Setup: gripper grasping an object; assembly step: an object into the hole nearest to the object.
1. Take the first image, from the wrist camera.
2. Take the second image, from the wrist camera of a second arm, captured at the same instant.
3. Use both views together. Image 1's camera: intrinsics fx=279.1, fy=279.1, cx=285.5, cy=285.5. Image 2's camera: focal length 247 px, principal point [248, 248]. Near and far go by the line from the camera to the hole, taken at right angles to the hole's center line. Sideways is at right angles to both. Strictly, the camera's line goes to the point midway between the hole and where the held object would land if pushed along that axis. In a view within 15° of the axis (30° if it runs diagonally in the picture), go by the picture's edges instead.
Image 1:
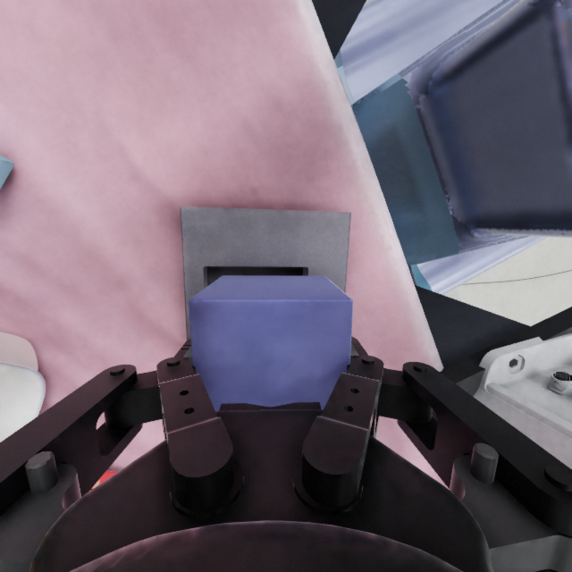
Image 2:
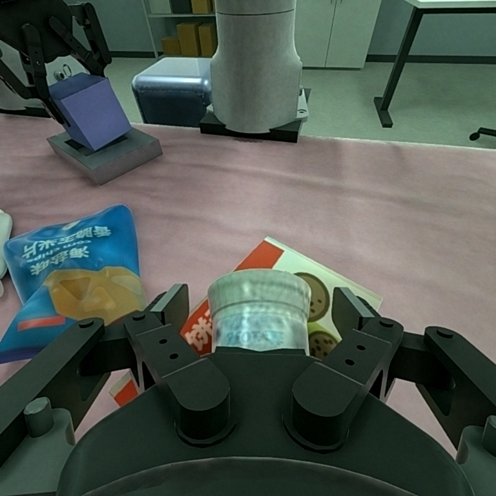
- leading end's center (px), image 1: [273, 328]
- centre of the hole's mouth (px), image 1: [257, 319]
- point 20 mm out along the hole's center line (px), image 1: [258, 330]
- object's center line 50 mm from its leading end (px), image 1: [272, 362]
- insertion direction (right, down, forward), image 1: [-0.14, -0.21, 0.97]
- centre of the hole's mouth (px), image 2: [96, 140]
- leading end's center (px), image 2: [102, 134]
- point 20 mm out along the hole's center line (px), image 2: [89, 126]
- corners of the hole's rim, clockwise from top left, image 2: [63, 141], [104, 126], [128, 138], [86, 156]
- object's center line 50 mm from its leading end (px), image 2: [80, 98]
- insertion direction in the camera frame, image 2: [0.03, 0.65, 0.76]
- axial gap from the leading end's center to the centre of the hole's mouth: 6.3 mm
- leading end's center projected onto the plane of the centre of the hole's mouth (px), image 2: [104, 138]
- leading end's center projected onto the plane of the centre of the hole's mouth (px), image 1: [273, 325]

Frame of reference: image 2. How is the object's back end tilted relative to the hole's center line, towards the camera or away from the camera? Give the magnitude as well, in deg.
0 degrees

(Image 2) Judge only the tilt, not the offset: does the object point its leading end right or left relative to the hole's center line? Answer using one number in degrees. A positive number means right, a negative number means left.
7

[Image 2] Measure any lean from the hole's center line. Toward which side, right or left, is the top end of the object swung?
left

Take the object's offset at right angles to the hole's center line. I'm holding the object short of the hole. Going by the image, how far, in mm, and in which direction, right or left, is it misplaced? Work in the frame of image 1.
9.9 mm, right

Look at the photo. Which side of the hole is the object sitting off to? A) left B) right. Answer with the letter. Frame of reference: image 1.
B

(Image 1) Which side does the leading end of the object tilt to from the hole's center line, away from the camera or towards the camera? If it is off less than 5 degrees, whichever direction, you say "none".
none
